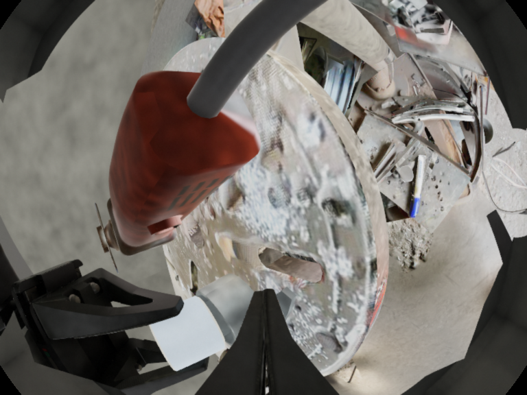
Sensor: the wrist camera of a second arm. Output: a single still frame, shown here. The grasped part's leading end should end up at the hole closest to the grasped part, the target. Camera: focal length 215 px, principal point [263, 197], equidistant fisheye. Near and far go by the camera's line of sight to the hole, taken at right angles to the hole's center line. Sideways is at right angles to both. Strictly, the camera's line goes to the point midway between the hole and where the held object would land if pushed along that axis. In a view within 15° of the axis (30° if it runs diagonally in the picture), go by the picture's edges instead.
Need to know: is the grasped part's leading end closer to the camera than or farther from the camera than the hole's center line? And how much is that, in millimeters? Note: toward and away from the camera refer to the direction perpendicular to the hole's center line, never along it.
Unclear from this view: somewhere between 6.0 mm closer and 6.0 mm farther. I'd look again from closer, or from another side.

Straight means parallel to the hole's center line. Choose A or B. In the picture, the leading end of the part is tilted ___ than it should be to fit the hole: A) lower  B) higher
A

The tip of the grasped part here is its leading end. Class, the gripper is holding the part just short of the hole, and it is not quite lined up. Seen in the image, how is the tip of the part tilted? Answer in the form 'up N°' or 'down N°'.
down 6°

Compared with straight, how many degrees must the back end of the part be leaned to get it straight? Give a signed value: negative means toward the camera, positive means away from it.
-2°

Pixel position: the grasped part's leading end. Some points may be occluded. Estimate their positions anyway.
[210, 321]

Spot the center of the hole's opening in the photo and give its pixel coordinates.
[214, 319]

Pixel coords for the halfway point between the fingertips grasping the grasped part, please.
[193, 335]

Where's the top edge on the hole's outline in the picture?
[198, 294]

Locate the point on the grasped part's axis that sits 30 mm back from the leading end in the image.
[163, 342]

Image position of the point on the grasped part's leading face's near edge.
[215, 318]

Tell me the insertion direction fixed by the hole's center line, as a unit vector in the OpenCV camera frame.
[0.71, -0.28, 0.65]

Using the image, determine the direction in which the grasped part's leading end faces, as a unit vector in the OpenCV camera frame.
[0.78, -0.22, 0.59]

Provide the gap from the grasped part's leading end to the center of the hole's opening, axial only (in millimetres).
2.7 mm
